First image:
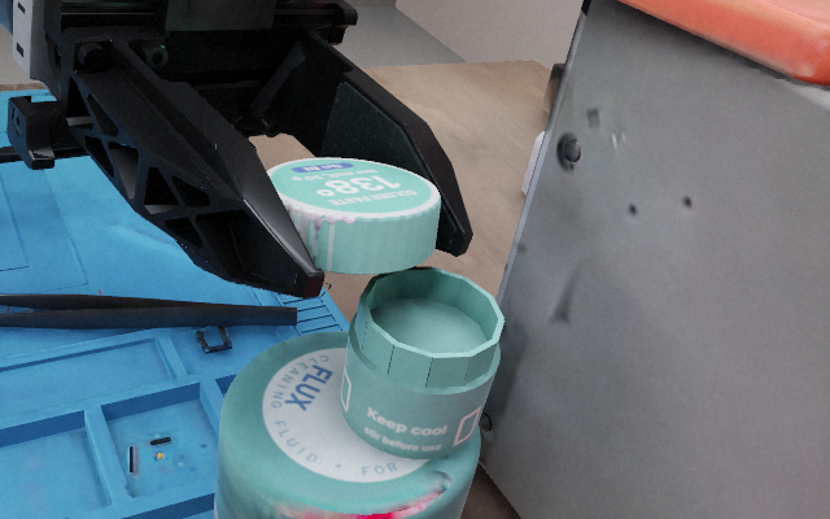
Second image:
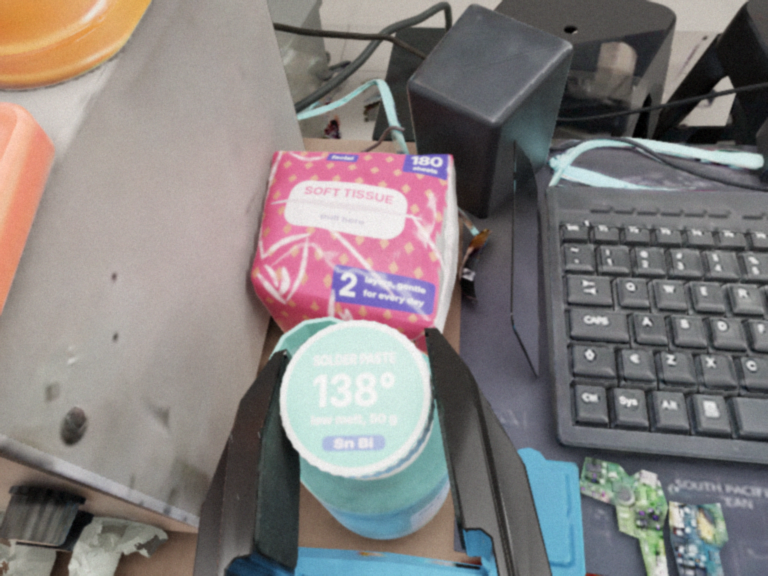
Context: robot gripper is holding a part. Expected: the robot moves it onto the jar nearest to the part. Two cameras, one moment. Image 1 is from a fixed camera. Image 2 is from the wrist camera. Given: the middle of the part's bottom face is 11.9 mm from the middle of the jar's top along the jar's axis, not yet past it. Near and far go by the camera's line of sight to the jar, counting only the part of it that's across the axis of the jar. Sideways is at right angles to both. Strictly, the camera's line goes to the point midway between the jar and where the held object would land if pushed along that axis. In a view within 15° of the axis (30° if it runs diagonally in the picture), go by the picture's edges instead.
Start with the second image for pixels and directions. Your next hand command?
Tilt the part's rear end 8° right and 9° to the far side, pivoting on its bottom. Shift the part 7.2 mm left and 20.3 mm to the far side. Then push it straight on.
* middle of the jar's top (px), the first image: [432, 308]
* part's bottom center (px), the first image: [346, 238]
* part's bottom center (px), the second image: [362, 401]
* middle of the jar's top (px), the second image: [321, 363]
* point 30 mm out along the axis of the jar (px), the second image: [300, 315]
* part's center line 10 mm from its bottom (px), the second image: [355, 395]
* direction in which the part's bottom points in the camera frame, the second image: [0.13, 0.35, 0.93]
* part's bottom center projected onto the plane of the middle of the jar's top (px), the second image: [367, 415]
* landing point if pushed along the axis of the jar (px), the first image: [339, 282]
